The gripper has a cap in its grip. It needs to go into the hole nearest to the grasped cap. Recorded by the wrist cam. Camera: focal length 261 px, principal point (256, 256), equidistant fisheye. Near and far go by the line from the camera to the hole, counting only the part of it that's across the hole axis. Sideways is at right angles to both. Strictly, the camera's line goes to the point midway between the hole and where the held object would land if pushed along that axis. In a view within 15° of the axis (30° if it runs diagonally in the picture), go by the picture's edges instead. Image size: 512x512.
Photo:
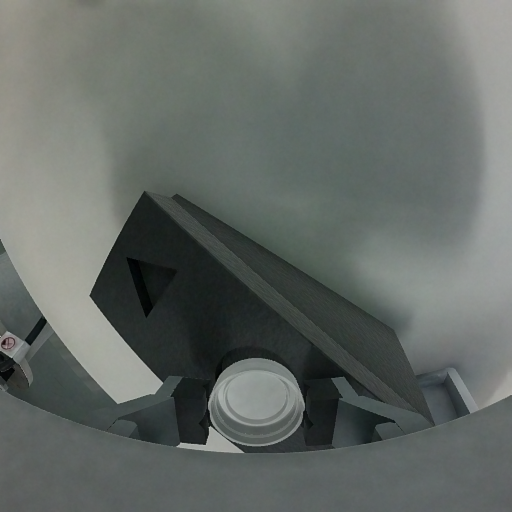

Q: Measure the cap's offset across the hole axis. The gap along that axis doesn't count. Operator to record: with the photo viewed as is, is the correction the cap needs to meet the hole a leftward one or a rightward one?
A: Leftward
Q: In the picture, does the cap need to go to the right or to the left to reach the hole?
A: It needs to go to the left.
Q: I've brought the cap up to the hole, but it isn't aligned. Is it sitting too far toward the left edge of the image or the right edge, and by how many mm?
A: The right edge, 3 mm
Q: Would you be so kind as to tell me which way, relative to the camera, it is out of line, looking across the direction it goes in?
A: Away from the camera
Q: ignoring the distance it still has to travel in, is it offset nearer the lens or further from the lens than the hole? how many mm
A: further from the lens, 1 mm
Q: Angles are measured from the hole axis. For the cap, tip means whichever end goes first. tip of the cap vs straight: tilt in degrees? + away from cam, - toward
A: +8.8°
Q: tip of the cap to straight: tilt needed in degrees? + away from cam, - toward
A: -8.8°
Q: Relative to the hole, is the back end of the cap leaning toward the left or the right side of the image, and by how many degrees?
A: Toward the right side, 12.2 degrees
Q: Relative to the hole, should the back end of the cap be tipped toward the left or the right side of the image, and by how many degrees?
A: Toward the left side, 12.2 degrees
